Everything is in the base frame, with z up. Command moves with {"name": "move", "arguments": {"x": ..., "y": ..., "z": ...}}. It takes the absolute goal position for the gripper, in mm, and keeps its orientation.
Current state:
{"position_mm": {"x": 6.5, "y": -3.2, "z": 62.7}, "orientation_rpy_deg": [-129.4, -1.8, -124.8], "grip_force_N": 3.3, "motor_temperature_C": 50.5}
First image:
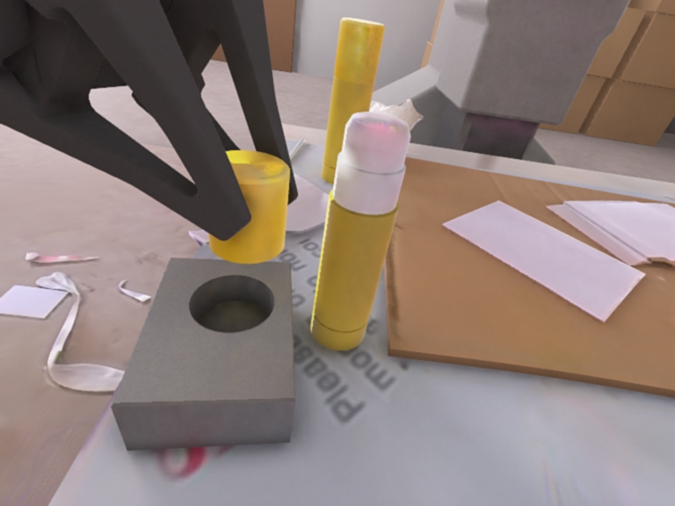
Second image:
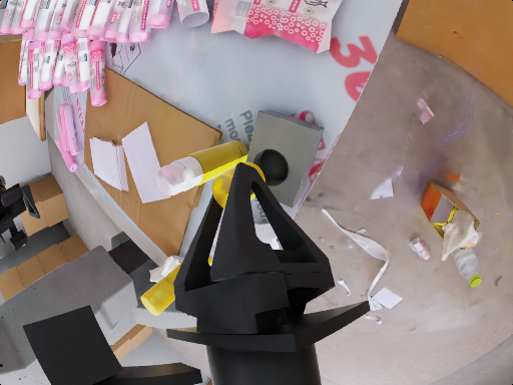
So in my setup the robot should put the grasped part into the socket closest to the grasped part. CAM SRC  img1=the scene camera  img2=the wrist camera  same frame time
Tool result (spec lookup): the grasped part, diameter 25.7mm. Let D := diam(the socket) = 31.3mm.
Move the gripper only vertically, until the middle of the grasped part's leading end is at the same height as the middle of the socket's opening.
{"name": "move", "arguments": {"x": 6.5, "y": -3.2, "z": 37.6}}
